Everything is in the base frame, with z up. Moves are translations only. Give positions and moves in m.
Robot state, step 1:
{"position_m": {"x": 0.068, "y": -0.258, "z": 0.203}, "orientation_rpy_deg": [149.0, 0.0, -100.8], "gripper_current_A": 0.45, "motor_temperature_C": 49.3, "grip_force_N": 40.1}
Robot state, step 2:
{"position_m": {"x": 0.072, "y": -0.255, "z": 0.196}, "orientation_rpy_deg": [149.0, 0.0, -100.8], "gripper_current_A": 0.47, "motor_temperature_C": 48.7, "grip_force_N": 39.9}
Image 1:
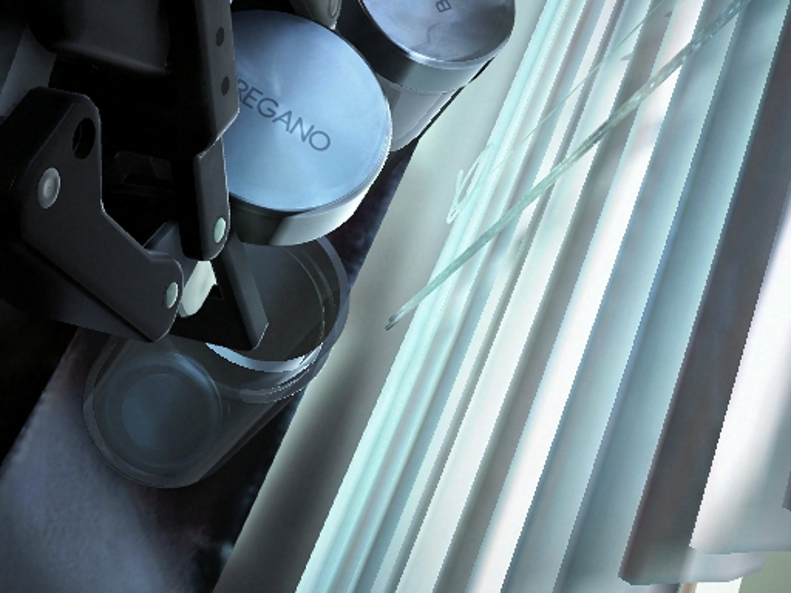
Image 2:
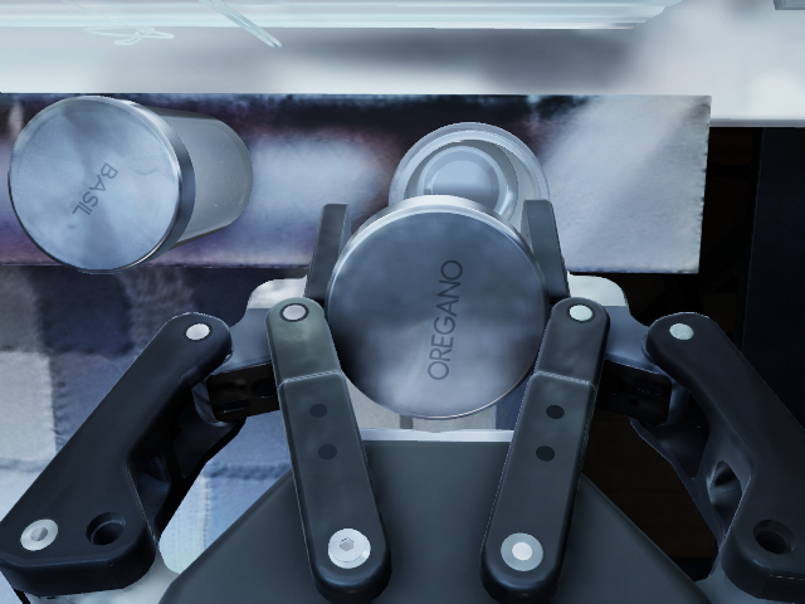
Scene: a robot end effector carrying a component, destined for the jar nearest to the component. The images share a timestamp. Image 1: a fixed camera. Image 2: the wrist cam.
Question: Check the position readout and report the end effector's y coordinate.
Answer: -0.255

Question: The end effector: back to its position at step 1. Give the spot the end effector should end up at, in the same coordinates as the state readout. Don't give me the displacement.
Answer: {"x": 0.068, "y": -0.258, "z": 0.203}

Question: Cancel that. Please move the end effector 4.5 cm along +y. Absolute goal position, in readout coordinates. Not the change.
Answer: {"x": 0.072, "y": -0.210, "z": 0.196}
